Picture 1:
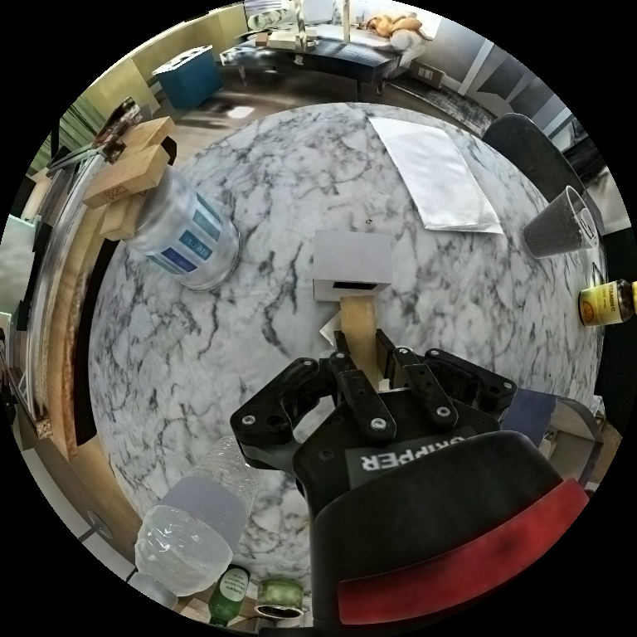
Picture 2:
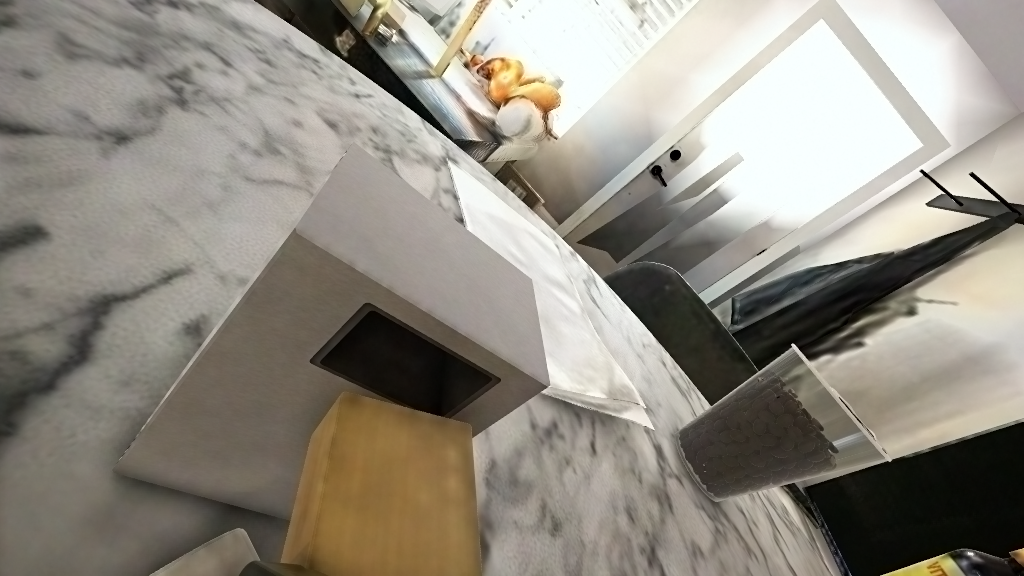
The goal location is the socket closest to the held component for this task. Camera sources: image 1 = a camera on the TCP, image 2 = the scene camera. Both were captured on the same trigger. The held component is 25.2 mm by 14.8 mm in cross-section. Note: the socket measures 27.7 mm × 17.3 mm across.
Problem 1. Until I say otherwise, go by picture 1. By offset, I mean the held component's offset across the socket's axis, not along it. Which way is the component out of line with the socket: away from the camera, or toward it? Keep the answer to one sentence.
It is out of line away from the camera.
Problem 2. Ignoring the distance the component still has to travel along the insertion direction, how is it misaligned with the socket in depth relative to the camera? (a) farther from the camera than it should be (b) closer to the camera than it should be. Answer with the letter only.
a
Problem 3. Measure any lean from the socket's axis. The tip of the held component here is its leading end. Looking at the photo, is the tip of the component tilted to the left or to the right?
To the left.
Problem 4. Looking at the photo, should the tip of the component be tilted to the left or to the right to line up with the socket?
To the right.
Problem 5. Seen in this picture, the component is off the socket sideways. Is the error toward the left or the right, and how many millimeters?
Toward the right, 2 mm
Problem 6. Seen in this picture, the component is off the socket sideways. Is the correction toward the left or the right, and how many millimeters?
Toward the left, 2 mm
